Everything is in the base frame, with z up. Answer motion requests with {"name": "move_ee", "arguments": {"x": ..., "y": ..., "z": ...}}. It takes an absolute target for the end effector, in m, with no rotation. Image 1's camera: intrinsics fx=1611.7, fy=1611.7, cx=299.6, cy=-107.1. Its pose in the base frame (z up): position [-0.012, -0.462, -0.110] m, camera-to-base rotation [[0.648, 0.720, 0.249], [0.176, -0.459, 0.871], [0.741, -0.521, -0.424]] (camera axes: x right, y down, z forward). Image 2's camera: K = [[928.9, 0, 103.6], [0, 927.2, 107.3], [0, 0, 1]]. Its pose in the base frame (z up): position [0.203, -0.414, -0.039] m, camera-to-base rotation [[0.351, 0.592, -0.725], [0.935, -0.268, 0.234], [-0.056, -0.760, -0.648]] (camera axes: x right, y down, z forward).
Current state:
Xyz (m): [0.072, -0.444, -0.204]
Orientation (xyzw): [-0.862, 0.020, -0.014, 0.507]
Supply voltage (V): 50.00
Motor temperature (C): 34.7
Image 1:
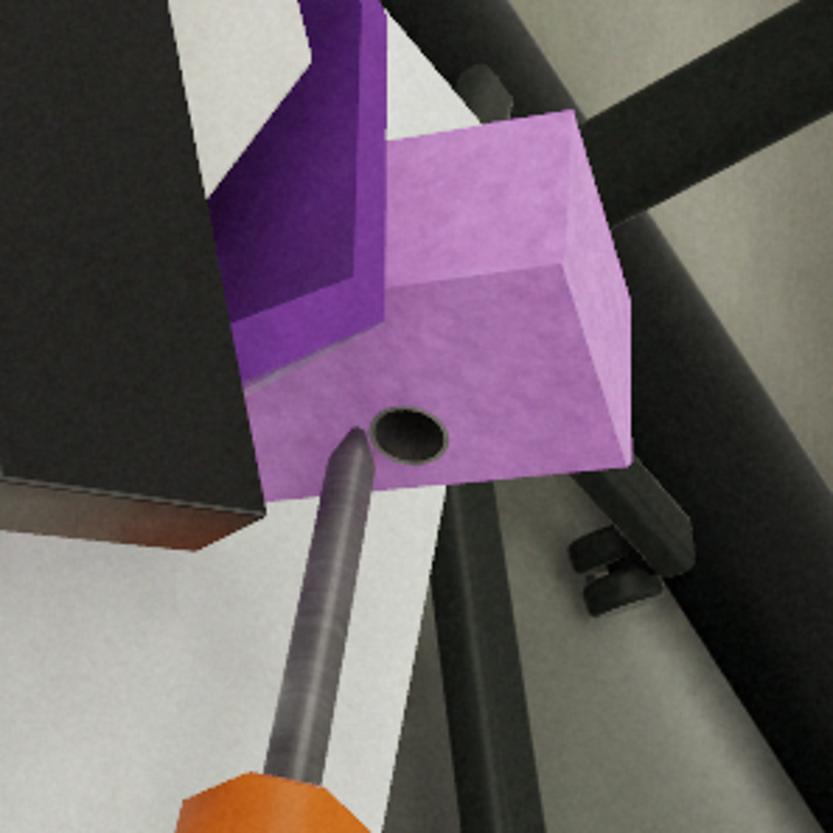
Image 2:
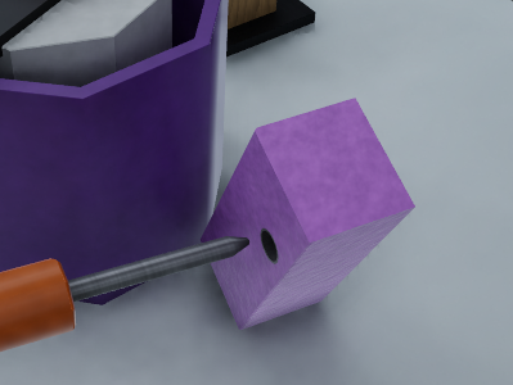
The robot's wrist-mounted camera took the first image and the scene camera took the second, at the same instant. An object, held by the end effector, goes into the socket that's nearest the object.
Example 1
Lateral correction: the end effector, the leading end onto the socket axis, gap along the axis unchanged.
{"name": "move_ee", "arguments": {"x": 0.077, "y": -0.444, "z": -0.202}}

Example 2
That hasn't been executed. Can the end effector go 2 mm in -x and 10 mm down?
{"name": "move_ee", "arguments": {"x": 0.070, "y": -0.444, "z": -0.214}}
